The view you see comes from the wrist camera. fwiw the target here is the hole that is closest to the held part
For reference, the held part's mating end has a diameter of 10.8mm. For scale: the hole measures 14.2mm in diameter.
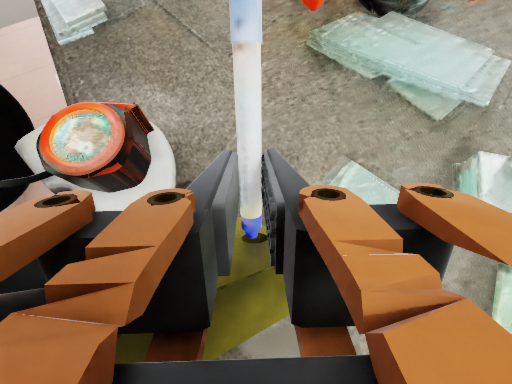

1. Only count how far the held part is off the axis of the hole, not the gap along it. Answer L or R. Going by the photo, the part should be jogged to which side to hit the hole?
R

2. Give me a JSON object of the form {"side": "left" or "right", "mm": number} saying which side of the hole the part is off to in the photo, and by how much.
{"side": "left", "mm": 1.6}

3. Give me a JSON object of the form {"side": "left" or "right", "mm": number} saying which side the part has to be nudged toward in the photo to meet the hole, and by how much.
{"side": "right", "mm": 1.6}

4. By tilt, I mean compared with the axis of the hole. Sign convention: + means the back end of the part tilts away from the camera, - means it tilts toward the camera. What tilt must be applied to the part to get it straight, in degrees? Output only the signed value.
+11.9
